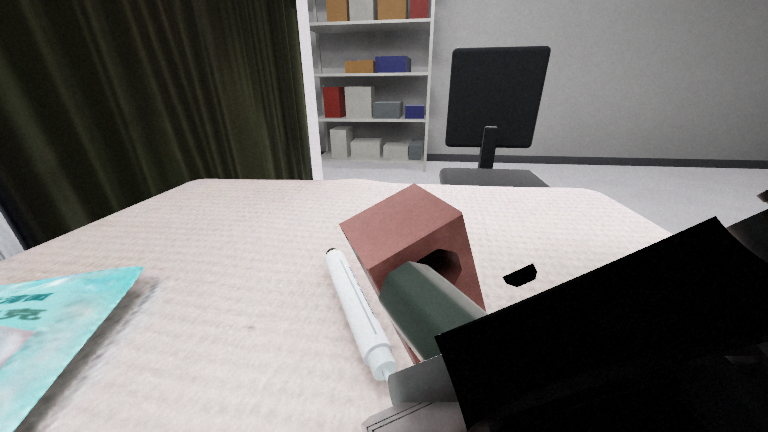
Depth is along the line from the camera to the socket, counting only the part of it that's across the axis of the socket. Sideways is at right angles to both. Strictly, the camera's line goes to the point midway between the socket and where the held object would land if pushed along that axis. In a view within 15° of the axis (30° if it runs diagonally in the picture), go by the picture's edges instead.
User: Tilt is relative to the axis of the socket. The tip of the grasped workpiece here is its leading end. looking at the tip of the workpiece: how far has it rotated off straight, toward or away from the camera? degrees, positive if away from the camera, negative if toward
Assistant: +8°

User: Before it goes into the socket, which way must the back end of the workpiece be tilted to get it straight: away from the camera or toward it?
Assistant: The back end must be tilted 8° away from the camera.

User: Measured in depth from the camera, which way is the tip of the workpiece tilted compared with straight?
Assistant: Away from the camera

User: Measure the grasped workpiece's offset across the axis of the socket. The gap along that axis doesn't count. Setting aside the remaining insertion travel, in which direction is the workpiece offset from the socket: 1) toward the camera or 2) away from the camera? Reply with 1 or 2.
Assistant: 1

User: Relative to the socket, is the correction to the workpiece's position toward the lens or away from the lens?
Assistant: Away from the lens

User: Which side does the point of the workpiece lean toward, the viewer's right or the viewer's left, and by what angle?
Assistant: The viewer's left, 5°

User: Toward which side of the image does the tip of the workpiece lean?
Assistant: Left

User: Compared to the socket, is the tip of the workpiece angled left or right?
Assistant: Left.

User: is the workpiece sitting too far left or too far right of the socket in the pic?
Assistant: too far left

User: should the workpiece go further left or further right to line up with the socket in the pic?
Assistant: further right

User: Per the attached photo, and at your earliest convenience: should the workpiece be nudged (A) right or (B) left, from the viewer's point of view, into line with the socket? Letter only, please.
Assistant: A
